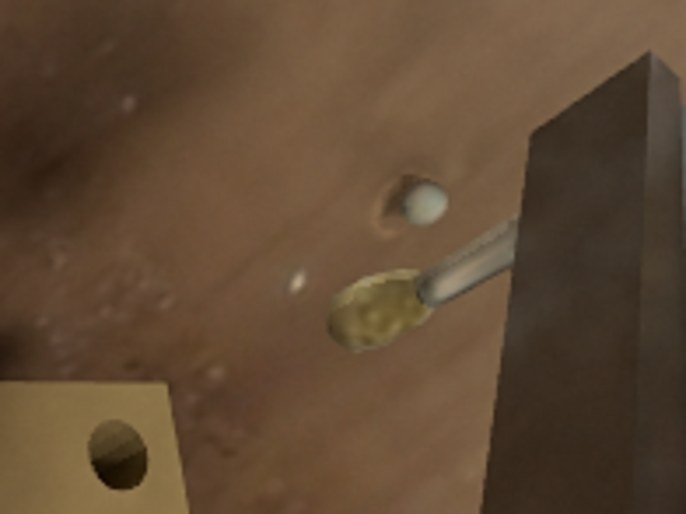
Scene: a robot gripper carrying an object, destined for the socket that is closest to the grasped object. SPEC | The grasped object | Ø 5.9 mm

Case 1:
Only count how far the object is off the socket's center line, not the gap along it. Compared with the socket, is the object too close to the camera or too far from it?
Too far
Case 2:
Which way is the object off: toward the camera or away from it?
Away from the camera, 2 mm.
